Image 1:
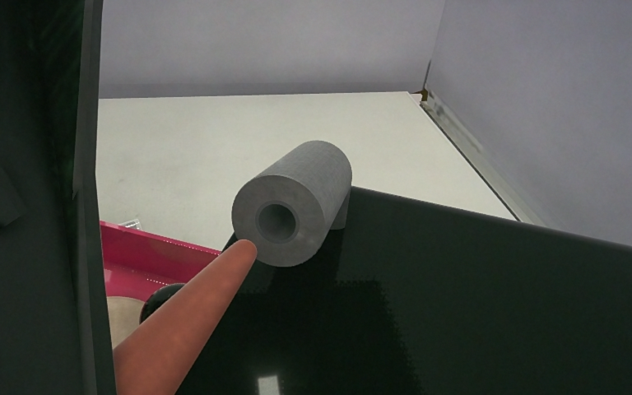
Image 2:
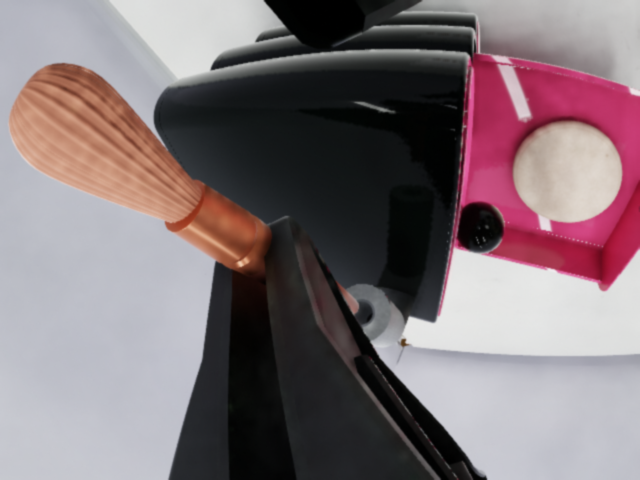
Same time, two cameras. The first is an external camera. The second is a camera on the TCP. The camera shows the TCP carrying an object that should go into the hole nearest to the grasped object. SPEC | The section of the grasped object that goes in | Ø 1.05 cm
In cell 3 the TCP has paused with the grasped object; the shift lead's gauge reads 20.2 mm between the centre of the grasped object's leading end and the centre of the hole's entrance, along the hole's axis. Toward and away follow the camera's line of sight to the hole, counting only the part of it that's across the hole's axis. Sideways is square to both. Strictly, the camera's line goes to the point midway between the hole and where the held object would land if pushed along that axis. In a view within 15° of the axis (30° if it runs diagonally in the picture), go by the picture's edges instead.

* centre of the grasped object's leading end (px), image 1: (246, 249)
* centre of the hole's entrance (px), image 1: (277, 222)
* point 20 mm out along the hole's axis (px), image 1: (253, 250)
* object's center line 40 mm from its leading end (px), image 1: (158, 353)
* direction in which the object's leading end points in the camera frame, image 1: [0.20, -0.30, 0.93]
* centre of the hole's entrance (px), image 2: (361, 313)
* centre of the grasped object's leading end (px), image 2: (352, 307)
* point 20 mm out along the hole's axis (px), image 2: (349, 306)
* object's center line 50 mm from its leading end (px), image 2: (298, 276)
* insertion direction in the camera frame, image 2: [0.37, 0.36, 0.86]
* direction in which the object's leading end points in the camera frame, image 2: [0.38, 0.37, 0.85]
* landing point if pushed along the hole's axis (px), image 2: (364, 314)
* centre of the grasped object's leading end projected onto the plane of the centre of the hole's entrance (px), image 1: (272, 220)
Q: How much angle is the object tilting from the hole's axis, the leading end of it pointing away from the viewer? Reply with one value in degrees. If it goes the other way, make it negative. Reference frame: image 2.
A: -1.0
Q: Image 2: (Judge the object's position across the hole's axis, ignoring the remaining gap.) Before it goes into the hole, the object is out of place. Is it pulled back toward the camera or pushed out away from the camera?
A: Pulled back
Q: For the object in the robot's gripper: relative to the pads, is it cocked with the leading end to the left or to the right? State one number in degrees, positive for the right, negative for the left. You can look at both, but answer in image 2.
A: -0.2
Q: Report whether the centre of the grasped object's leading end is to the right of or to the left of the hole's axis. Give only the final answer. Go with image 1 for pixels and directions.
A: left
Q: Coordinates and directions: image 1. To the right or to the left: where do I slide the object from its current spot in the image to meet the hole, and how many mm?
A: To the right, 1.5 mm
